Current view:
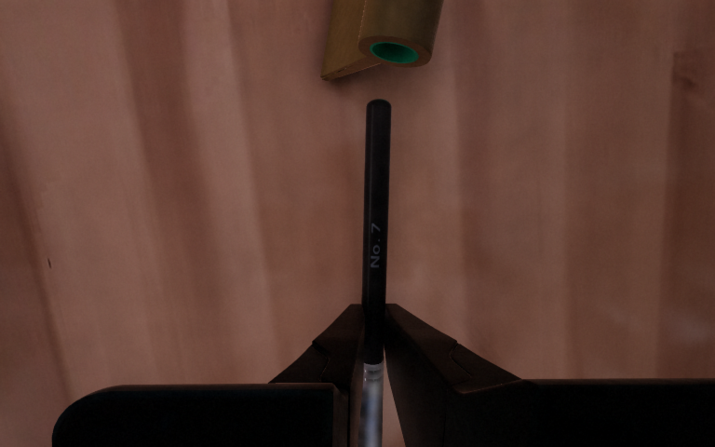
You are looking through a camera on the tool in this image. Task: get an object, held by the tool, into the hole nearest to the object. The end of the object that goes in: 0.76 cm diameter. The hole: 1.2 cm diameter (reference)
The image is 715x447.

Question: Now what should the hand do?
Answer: Tilt the object's back end 10° to the left and 4° nearer to the camera, pivoting on its leading end. Move the object 2 mm to the right. Then guide it straight in.
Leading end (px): [379, 98]
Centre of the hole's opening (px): [393, 53]
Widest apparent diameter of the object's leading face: 25 px
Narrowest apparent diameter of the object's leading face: 4 px
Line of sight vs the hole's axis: 70°
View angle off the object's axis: 81°
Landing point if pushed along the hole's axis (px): [388, 52]
